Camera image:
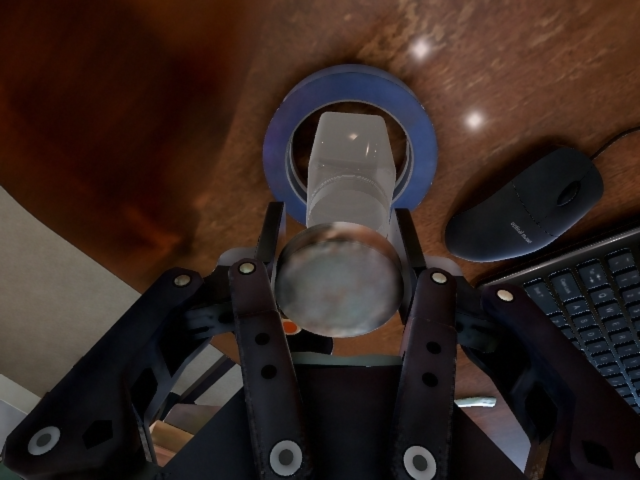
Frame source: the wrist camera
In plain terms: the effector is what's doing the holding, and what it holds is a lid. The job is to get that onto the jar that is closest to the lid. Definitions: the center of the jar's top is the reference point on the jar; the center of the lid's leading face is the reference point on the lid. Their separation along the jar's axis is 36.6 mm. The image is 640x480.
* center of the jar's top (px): [348, 226]
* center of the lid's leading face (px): [338, 274]
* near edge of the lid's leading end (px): [339, 220]
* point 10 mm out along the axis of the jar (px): [348, 239]
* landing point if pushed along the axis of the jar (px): [341, 221]
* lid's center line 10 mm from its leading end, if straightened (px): [337, 293]
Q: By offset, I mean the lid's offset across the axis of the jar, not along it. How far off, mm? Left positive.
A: 3.3 mm
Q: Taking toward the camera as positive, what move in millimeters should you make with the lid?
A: -2.7 mm
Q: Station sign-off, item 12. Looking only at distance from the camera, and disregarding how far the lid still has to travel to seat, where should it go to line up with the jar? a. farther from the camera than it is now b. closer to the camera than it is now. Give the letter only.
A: a
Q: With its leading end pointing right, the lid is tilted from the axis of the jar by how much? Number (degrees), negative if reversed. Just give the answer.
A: -1
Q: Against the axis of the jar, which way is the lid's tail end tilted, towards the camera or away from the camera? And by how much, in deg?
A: towards, 1°
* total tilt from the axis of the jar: 1°
